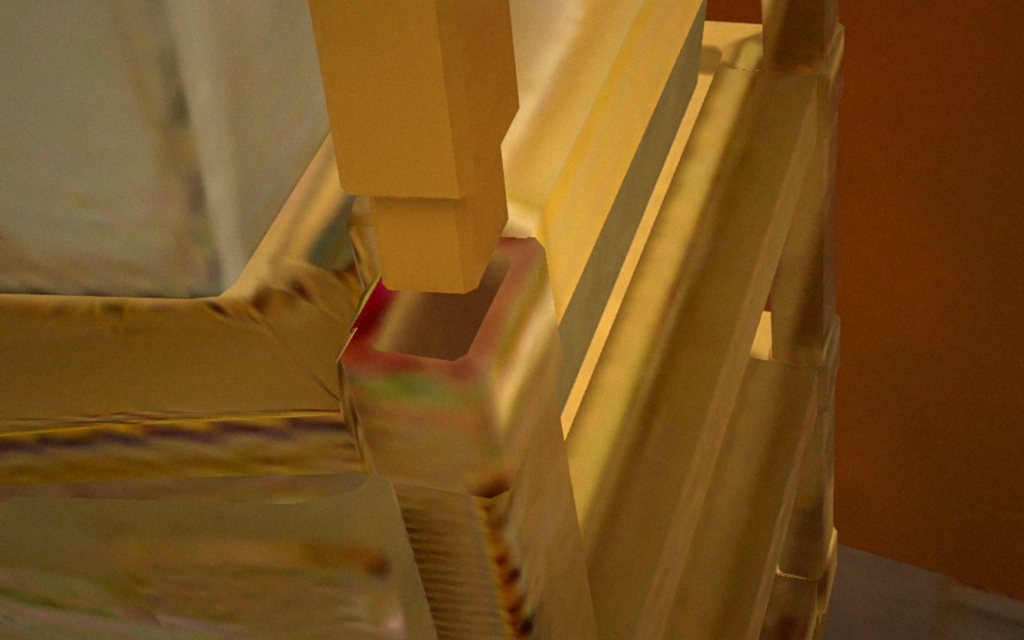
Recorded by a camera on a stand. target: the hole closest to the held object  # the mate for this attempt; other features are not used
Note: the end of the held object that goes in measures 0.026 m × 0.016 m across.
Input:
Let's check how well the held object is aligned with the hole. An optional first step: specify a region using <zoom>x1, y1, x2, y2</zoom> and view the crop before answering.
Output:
<zoom>140, 0, 670, 530</zoom>
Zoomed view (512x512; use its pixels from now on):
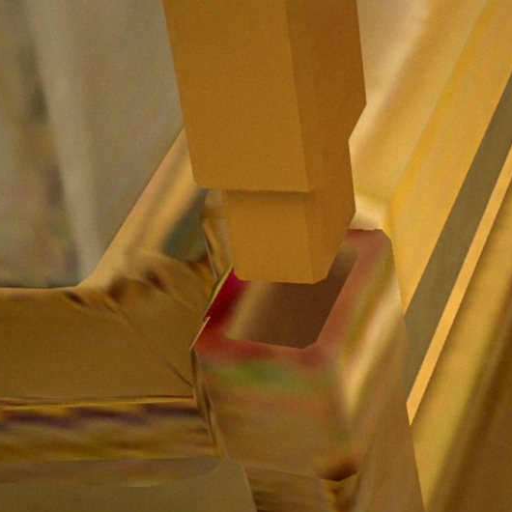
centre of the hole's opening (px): (293, 289)
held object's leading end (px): (297, 241)
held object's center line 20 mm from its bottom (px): (283, 139)
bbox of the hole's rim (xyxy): [217, 234, 364, 351]
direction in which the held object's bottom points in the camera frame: [0.09, 0.83, 0.55]
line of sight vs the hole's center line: 48.9°
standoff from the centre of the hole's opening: 5.0 mm
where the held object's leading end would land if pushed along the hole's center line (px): (301, 263)
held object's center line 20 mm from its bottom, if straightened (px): (276, 150)
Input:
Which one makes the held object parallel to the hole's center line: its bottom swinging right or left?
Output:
right
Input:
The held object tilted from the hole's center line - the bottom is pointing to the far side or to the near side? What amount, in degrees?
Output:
8.9° to the near side
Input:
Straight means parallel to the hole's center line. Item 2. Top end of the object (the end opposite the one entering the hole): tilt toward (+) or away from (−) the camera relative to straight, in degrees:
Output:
-8.9°
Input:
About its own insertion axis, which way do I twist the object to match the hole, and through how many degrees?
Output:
Clockwise, through 6.8 degrees.
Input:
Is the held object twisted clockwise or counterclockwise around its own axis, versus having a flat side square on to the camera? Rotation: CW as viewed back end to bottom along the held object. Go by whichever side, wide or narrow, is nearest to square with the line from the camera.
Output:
clockwise
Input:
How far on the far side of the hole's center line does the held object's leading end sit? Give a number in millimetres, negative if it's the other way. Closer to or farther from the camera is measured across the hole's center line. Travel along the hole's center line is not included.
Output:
6.5
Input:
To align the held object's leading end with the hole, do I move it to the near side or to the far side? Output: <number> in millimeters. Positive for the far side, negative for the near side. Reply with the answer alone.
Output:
-6.5
